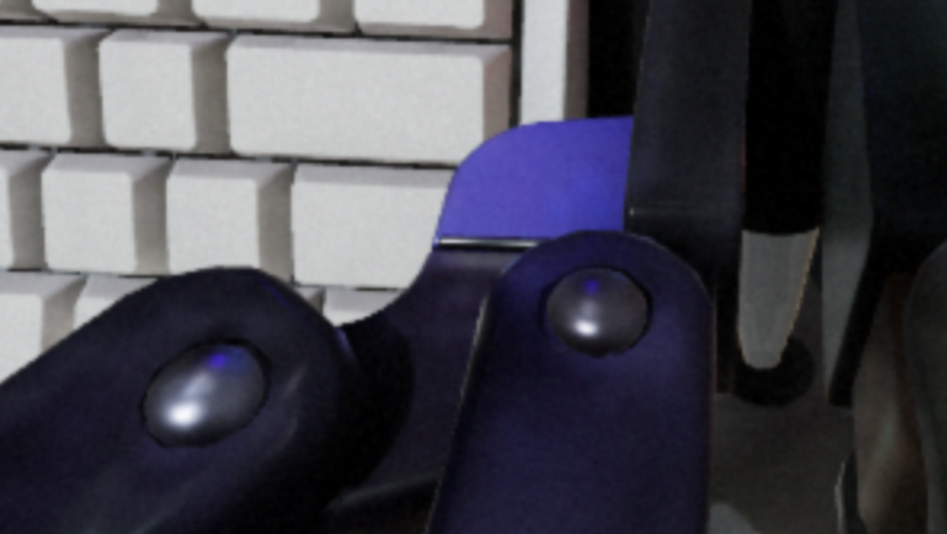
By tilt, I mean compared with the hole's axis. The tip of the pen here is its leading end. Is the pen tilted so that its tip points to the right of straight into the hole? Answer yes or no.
yes
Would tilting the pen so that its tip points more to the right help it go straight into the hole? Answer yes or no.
no
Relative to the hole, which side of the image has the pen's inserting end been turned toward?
Right
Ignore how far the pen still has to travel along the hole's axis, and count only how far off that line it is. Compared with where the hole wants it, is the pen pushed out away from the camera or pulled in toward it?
Pulled in
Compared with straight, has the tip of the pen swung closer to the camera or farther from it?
closer
